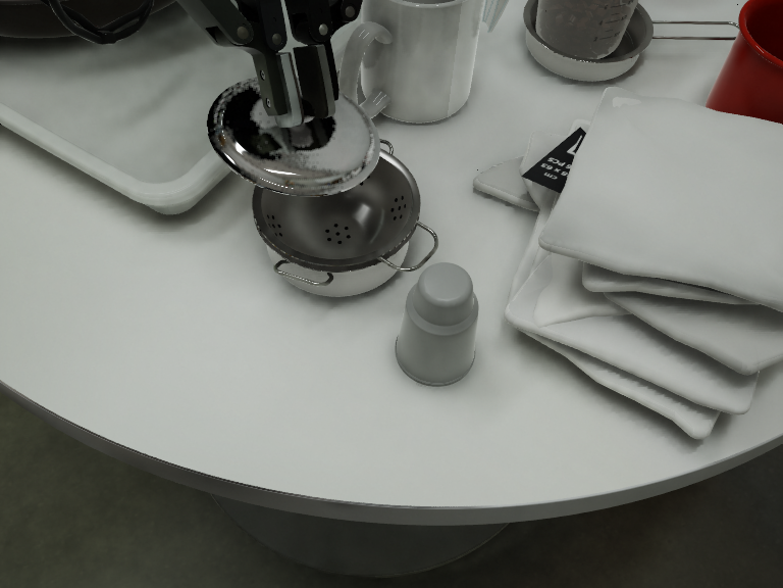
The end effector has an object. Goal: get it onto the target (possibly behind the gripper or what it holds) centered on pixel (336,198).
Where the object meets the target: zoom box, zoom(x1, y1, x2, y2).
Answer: zoom(60, 0, 540, 480)
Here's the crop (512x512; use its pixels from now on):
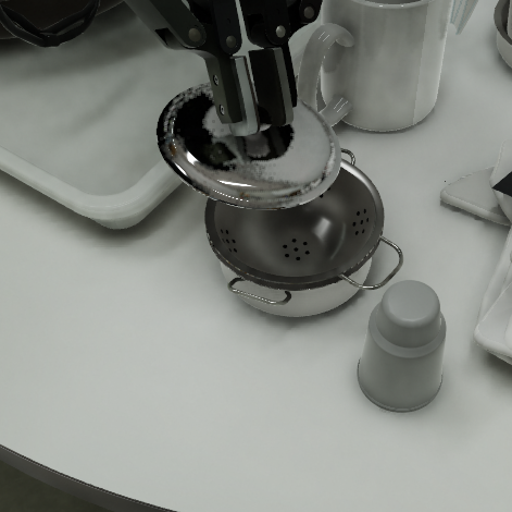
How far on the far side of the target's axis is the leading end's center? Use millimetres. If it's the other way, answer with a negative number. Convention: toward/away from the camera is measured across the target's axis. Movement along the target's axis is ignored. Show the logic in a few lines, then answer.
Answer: Leading end at [251, 142], target at [294, 211]
Gap along the axis ≈ 41.8 mm
Pushed straight on, it lands at [255, 197]
Its miss has a component of 16.6 px further from the camera
Scale that way ≈ 1.33 px/mm
Offset = 16.6 / 1.33 = 12.5 mm
Answer: 12.5
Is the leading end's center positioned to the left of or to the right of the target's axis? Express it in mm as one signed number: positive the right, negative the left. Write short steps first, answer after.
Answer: Leading end at [251, 142], target at [294, 211]
Gap along the axis ≈ 41.8 mm
Pushed straight on, it lands at [255, 197]
Its miss has a component of 38.3 px to the left
Scale that way ≈ 1.78 px/mm
Offset = 38.3 / 1.78 = 21.5 mm
Answer: -21.5
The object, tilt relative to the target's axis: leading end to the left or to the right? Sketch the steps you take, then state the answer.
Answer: Leading end at [251, 142]
10 mm back along its center line: [253, 127]
If it were straight, that would be at [249, 128]
The difference has a component of 4.0 px to the right
At about 1.95 px/mm, that's 4.0 / 1.95 = 2.1 mm
Its back end leans asin(2.1 / 10) = 12° that way, so its leading end points to the left
Answer: left
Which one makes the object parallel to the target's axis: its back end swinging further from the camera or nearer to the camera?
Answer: nearer
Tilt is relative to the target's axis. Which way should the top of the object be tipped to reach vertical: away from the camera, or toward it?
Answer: toward
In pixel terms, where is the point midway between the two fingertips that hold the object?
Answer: [261, 126]
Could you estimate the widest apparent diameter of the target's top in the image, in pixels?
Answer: 180
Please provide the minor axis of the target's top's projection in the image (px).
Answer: 135
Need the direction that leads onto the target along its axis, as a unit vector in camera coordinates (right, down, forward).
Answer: [-0.04, 0.57, 0.82]
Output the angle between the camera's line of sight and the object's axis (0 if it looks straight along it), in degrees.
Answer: 49
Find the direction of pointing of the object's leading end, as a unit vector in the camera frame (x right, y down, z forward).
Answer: [-0.24, 0.60, 0.77]
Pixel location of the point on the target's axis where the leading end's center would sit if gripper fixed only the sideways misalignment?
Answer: [293, 157]
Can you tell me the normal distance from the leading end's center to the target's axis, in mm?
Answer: 24.8
